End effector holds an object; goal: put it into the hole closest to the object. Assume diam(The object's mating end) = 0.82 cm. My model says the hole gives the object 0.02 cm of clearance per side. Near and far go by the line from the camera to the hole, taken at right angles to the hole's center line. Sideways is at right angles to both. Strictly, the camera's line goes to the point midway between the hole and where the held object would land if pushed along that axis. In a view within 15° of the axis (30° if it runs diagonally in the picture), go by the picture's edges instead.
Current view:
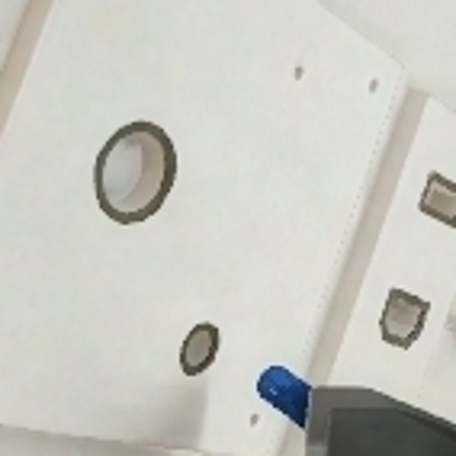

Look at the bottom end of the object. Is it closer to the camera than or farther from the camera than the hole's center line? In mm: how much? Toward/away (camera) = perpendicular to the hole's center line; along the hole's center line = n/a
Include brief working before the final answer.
Leading end at (272,381), hole at (200,348)
Gap along the axis ≈ 22.7 mm
Pushed straight in, it lands at (200,349)
Its miss has a component of 0.4 px farther from the camera
Scale that way ≈ 2.84 px/mm
Offset = 0.4 / 2.84 = 0.1 mm
Answer: Farther, 0.1 mm
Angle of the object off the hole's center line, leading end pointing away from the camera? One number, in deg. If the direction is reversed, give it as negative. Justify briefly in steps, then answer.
Leading end at (272,381)
10 mm back along its center line: (299,401)
If it were straight, that would be at (306,397)
The difference has a component of 4.3 px closer to the camera
At about 2.75 px/mm, that's 4.3 / 2.75 = 1.6 mm
Its back end leans asin(1.6 / 10) = 9° that way, so its leading end points farther from the camera
Answer: 9
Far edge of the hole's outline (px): (211,354)
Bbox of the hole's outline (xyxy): [185, 330, 213, 367]
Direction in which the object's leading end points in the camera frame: [-0.56, -0.27, 0.79]
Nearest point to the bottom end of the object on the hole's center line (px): (271,381)
